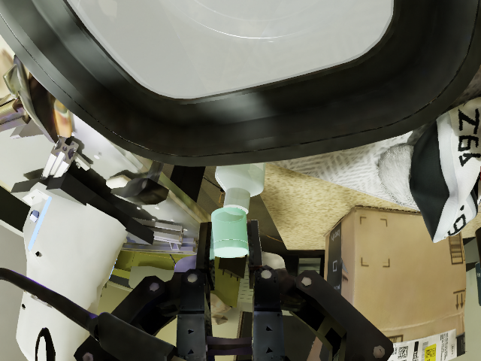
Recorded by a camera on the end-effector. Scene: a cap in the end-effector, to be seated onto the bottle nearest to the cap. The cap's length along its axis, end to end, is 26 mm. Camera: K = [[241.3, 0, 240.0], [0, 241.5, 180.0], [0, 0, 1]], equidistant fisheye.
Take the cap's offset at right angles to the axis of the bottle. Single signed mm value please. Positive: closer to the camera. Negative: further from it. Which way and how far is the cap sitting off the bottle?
8.4
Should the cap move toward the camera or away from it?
away
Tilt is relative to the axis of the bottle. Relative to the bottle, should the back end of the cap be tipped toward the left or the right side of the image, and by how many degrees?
Toward the left side, 10 degrees
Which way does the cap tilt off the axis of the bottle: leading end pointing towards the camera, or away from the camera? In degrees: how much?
away, 4 deg
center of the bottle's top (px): [235, 210]
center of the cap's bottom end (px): [228, 214]
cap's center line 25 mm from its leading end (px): [230, 252]
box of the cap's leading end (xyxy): [211, 206, 246, 221]
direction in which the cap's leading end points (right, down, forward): [-0.05, -0.83, 0.55]
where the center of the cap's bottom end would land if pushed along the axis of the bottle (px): [230, 204]
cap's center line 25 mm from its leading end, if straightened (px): [222, 252]
